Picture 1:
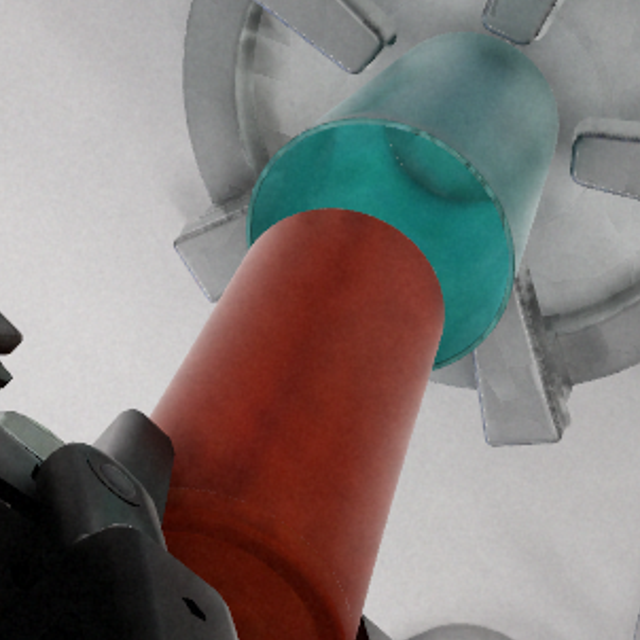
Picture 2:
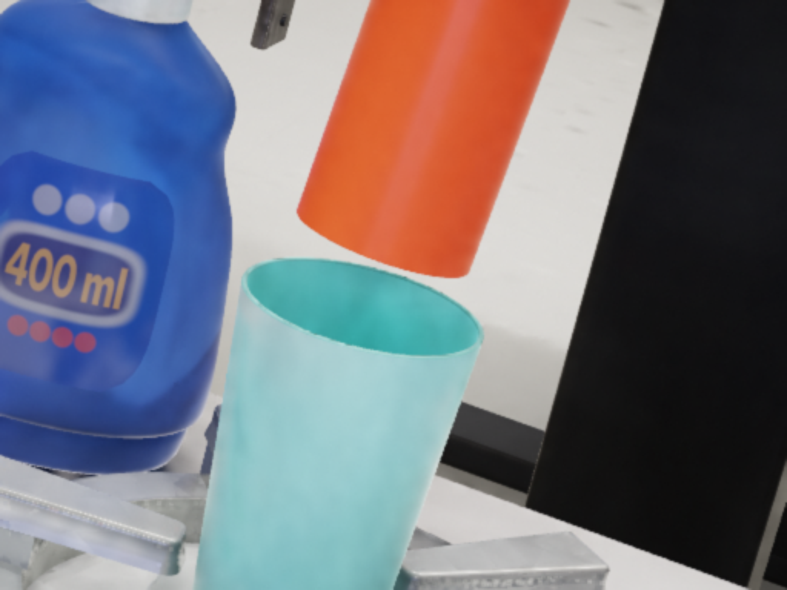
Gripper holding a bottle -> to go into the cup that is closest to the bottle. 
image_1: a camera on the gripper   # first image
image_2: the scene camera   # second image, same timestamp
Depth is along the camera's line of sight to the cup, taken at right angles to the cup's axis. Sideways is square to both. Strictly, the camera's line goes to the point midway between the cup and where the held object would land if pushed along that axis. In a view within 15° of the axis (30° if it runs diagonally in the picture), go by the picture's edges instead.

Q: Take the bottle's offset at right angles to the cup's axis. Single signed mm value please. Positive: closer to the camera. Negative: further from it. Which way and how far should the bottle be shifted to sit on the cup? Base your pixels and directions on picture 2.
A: -4

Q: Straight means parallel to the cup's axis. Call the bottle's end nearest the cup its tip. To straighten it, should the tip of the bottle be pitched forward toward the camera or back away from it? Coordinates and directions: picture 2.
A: The tip should be pitched back away from the camera.

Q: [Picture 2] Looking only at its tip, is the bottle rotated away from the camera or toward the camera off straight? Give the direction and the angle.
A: Toward the camera, 5°

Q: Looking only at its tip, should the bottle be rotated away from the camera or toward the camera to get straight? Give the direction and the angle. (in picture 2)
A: Away from the camera, 5°

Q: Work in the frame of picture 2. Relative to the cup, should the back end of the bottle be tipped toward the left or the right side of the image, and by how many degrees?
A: Toward the left side, 5 degrees
